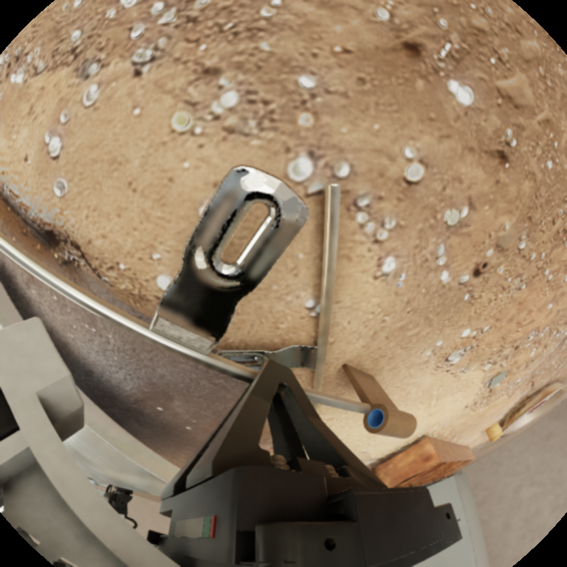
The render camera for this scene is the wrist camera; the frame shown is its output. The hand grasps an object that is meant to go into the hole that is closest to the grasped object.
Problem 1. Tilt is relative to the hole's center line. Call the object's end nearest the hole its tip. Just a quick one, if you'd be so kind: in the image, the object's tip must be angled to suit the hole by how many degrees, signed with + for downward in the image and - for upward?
+3°

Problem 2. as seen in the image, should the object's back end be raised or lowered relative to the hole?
it should be raised.

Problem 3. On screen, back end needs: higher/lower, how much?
Higher, 3°

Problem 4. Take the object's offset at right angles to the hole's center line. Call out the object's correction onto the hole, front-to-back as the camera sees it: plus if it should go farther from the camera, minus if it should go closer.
-4.9 mm

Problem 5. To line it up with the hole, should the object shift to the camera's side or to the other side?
the camera's side

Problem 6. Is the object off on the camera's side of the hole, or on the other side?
the other side

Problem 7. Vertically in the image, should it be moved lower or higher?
Lower

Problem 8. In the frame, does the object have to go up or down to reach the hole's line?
It has to go down in the frame.

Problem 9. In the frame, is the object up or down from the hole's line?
It's up from the line in the frame.
